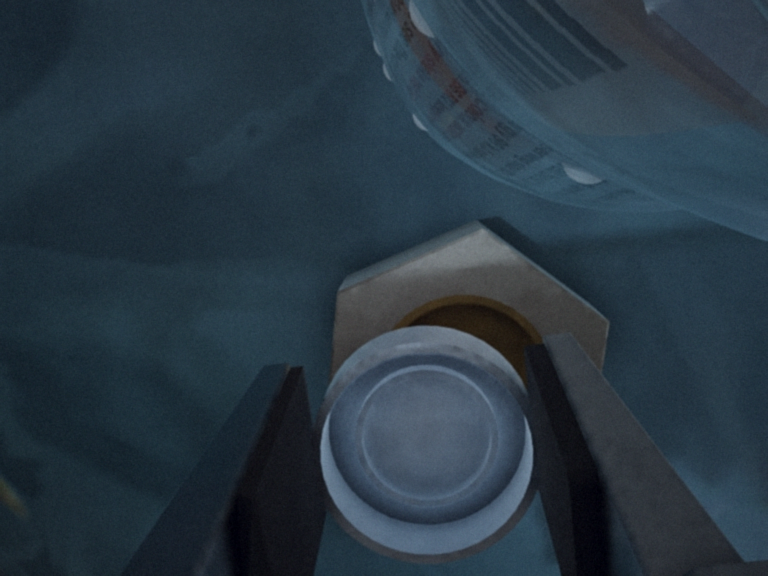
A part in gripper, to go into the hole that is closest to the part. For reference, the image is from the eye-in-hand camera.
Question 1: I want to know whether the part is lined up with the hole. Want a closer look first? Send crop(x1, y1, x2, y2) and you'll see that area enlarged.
crop(250, 106, 720, 576)
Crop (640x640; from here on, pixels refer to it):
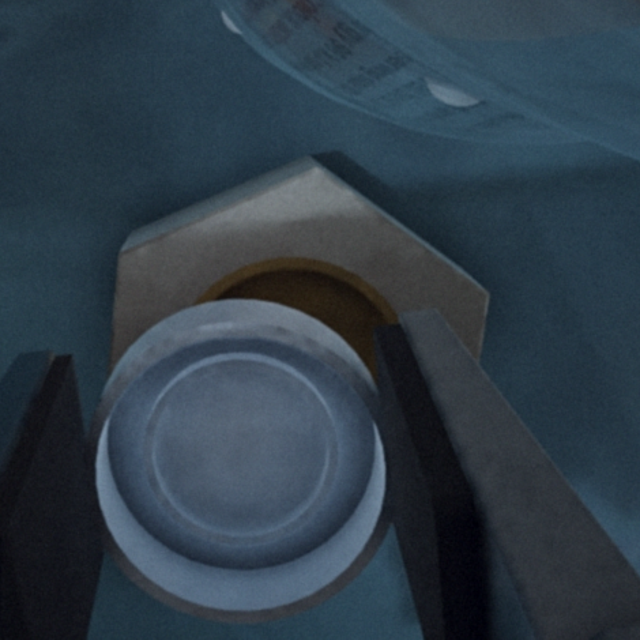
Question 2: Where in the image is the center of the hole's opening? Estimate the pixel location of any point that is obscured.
[290, 377]
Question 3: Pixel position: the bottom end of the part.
[240, 438]
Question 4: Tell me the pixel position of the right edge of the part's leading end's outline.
[386, 441]
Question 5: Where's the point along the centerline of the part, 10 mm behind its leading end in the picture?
[239, 469]
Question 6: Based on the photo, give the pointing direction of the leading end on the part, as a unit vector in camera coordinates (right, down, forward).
[0.06, -0.17, 0.98]
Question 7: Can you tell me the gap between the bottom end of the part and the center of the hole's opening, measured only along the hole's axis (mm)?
54 mm
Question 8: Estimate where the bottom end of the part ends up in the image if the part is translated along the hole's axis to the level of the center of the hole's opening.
[238, 332]
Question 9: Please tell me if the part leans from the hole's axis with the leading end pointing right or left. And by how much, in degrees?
right, 1°
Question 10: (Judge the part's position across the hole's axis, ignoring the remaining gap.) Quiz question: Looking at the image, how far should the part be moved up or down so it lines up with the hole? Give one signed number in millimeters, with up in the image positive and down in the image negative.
-8 mm
